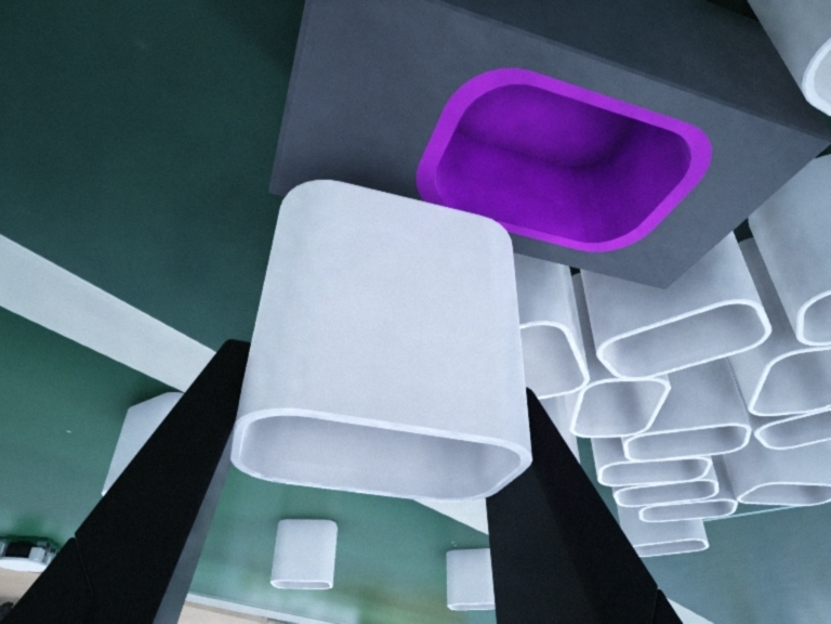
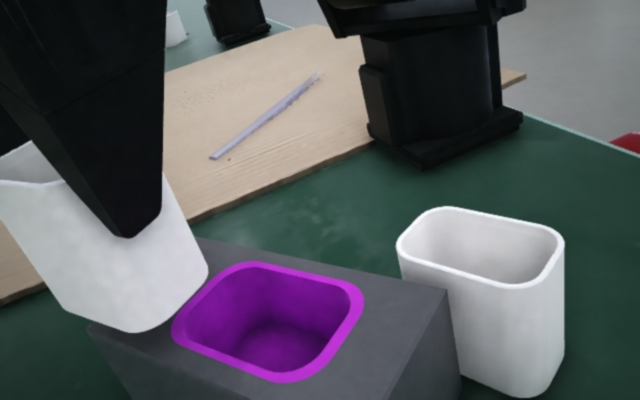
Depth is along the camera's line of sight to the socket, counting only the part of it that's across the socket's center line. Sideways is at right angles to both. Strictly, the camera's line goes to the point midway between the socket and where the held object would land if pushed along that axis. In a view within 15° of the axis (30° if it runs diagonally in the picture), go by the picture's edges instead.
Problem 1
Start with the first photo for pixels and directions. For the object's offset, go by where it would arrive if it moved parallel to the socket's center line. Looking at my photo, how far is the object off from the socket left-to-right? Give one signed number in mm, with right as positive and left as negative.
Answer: -32.6 mm

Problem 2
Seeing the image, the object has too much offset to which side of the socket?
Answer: The left

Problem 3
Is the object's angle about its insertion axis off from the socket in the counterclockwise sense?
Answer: Yes.

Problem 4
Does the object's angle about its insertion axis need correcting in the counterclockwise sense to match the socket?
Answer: No.

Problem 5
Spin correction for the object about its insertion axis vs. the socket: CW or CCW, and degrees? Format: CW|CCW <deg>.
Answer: CW 2
